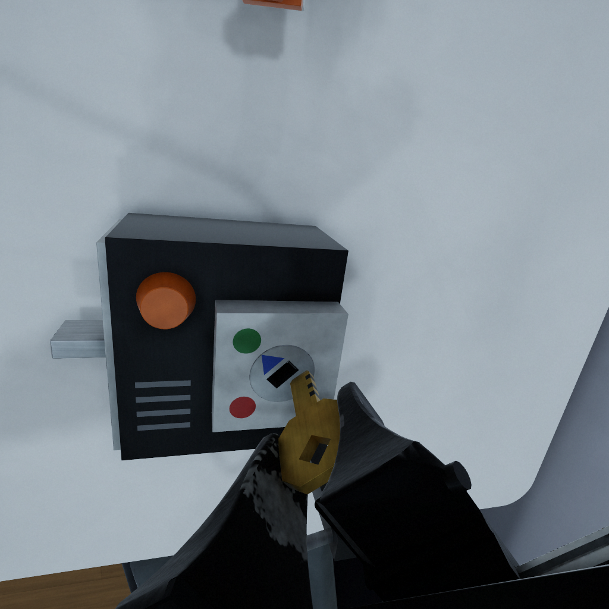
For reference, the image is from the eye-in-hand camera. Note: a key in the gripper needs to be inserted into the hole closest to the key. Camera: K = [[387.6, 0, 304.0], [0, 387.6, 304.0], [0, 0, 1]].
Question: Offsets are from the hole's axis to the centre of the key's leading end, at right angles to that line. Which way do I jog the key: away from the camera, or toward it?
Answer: away
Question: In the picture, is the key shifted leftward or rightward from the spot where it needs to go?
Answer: It's shifted rightward.
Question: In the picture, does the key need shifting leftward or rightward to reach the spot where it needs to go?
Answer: It needs shifting leftward.
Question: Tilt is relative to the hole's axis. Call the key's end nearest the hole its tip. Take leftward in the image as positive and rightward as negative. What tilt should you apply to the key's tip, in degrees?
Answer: 6°
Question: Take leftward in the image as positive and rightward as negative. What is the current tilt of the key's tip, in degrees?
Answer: -6°
